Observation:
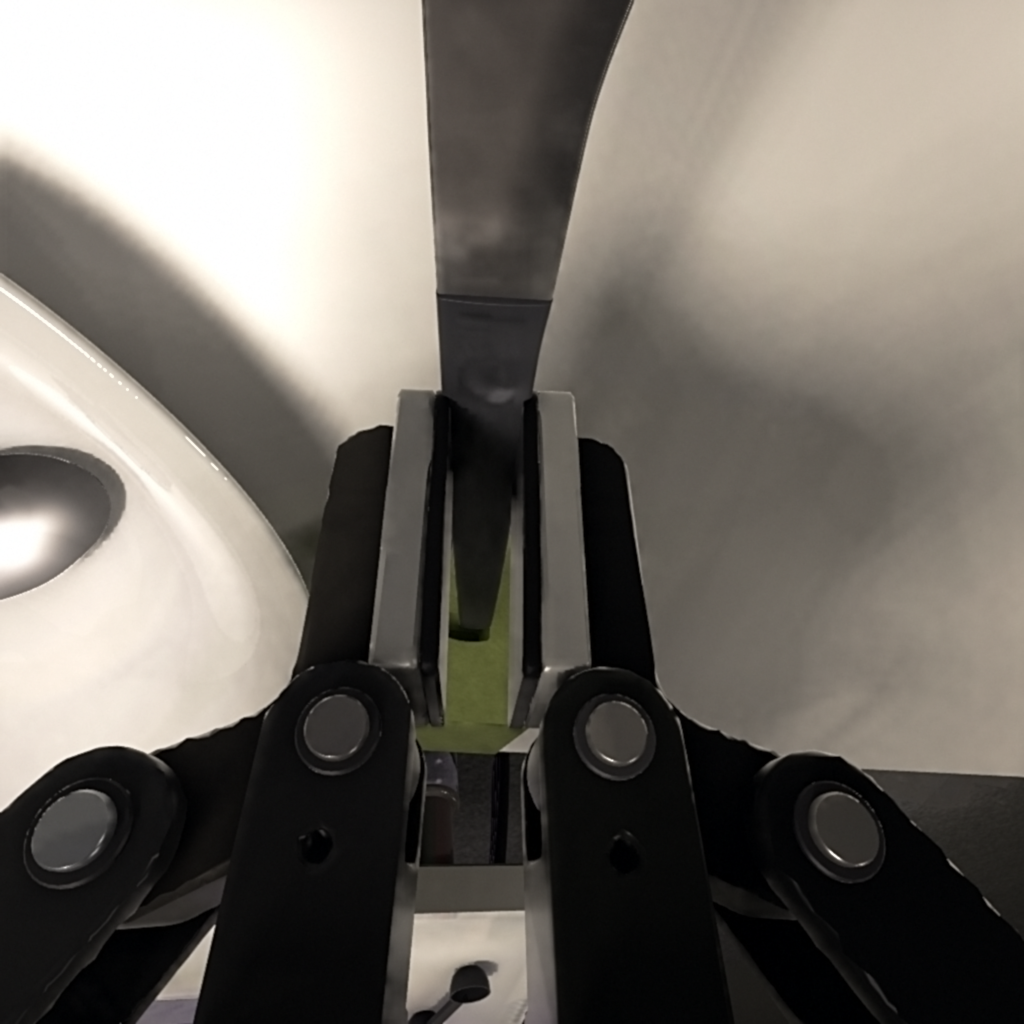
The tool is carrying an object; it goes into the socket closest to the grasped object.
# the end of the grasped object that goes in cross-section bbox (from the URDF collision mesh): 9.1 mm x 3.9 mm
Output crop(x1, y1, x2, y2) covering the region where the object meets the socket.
crop(420, 550, 540, 670)
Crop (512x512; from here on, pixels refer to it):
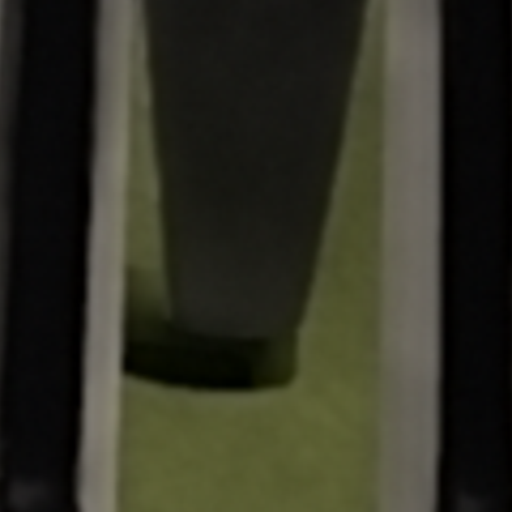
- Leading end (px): x=236, y=313
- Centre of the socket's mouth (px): x=198, y=331
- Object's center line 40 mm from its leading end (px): x=253, y=65
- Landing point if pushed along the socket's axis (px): x=221, y=336
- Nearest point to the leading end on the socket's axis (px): x=212, y=308
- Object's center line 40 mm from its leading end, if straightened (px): x=429, y=10
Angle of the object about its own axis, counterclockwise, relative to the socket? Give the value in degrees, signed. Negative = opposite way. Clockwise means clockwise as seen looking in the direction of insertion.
0
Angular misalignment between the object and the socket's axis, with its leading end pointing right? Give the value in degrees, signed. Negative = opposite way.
13
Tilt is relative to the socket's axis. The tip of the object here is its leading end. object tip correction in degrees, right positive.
-13
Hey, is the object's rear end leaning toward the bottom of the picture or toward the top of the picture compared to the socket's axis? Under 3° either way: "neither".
Down
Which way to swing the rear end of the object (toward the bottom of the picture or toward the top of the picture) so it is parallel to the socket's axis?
Up
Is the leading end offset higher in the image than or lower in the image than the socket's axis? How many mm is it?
Lower, 0.1 mm
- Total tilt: 14°
